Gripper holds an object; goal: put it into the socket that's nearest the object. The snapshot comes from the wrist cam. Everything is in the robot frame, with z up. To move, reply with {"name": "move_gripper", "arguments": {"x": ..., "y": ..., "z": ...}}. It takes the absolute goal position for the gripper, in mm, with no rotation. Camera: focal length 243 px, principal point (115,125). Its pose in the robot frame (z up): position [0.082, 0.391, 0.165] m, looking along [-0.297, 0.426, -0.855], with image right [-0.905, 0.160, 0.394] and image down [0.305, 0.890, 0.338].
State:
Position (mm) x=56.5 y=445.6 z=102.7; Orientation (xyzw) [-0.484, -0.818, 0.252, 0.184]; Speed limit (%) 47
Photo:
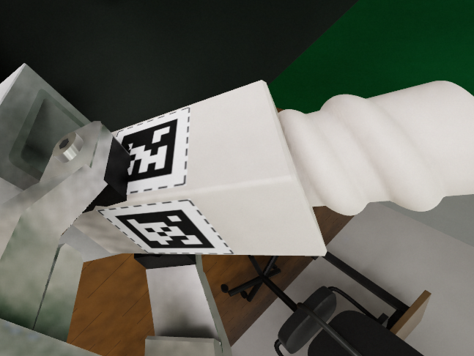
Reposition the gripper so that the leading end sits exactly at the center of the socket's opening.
{"name": "move_gripper", "arguments": {"x": 61.2, "y": 431.2, "z": 84.8}}
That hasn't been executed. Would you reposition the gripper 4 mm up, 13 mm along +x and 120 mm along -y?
{"name": "move_gripper", "arguments": {"x": 69.5, "y": 325.6, "z": 106.7}}
